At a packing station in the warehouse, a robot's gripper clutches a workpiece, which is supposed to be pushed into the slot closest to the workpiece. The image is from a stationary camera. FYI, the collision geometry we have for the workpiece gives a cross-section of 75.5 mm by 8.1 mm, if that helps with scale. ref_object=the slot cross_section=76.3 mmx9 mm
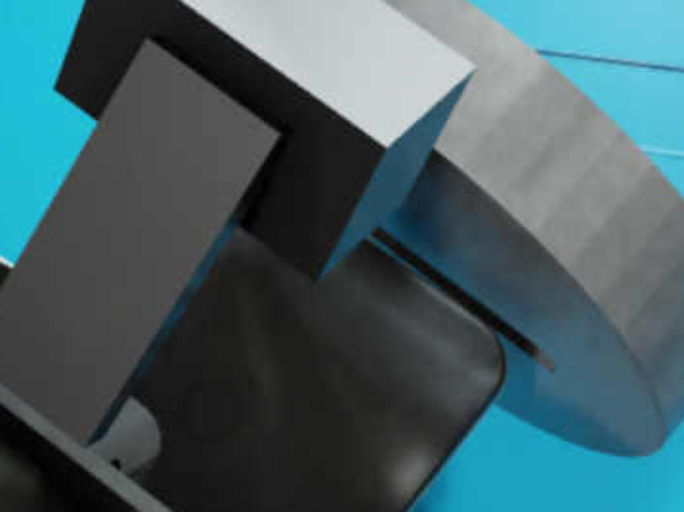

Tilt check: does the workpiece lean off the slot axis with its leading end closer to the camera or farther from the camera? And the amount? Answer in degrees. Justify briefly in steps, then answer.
If it were straight, the workpiece would be seen about 76° from end-on
It's seen about 77° from end-on
Its tail end leans 77 - 76 = 1° farther from the camera, so its leading end points closer to the camera
Answer: Closer, 1 deg
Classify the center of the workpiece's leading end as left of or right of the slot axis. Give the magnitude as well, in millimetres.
Left, 5.5 mm
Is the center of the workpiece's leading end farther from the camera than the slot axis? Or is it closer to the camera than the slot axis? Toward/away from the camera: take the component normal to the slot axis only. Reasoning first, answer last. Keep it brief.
Leading end at (357,232), slot at (389,241)
Gap along the axis ≈ 5.4 mm
Pushed straight in, it lands at (376,210)
Its miss has a component of 15.4 px closer to the camera
Scale that way ≈ 1.39 px/mm
Offset = 15.4 / 1.39 = 11.1 mm
Answer: Closer
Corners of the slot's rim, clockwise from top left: (229,112), (557,361), (553,374), (231,129)
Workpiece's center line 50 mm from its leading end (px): (185,450)
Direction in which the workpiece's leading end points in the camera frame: [0.62, -0.78, 0.11]
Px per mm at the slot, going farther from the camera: 1.4
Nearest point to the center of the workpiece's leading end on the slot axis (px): (371,263)
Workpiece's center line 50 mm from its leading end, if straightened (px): (178,443)
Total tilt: 2 deg
